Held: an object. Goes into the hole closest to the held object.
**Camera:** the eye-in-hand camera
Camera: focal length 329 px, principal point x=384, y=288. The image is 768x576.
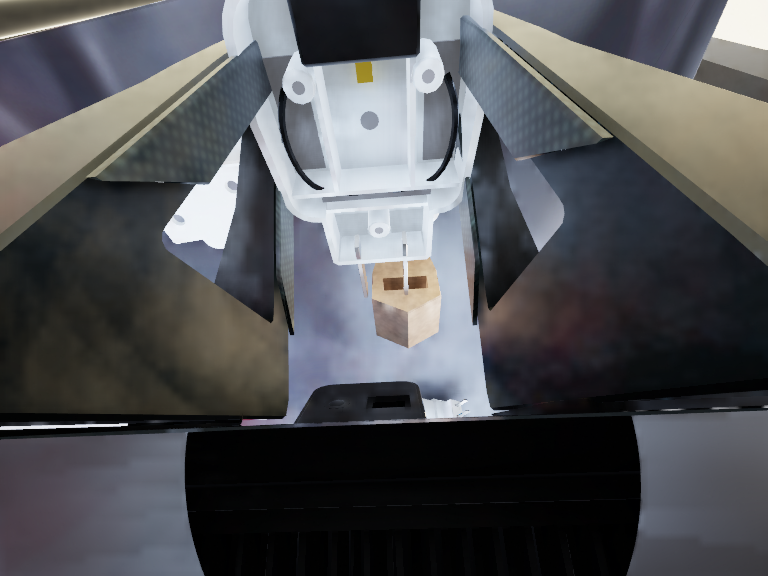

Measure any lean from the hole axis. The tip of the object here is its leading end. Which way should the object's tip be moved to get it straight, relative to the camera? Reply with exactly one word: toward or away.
toward
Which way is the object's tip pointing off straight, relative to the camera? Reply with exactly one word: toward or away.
away
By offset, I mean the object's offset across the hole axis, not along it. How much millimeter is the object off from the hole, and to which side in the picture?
6 mm to the left
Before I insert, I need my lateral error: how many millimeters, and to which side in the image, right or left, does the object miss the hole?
6 mm, left
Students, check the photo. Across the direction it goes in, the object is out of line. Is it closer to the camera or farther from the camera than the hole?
Closer
